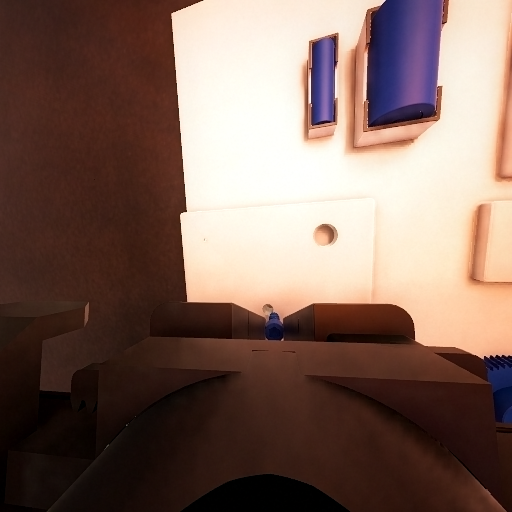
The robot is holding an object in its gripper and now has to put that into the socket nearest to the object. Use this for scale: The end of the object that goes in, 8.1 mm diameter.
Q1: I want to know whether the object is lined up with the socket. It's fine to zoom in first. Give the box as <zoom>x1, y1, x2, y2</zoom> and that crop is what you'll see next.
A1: <zoom>220, 260, 320, 360</zoom>
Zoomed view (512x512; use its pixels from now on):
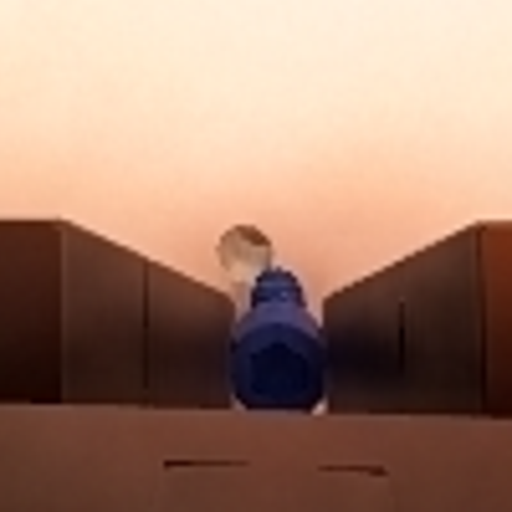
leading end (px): (277, 293)
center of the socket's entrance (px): (244, 253)
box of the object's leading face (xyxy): [251, 267, 304, 320]
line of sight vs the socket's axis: 25.6 degrees
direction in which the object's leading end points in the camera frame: [0.10, 0.00, 1.00]
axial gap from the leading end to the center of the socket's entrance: 4 mm
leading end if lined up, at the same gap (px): (240, 263)
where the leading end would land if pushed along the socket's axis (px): (281, 283)
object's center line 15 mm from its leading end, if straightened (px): (262, 342)

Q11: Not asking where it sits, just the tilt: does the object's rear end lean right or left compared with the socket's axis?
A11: right

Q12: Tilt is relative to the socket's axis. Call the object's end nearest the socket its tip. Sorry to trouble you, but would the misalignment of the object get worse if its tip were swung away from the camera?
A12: Yes

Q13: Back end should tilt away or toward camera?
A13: away

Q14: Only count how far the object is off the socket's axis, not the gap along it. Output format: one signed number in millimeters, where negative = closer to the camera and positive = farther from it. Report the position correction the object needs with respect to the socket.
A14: -2
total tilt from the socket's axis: 10.9 degrees
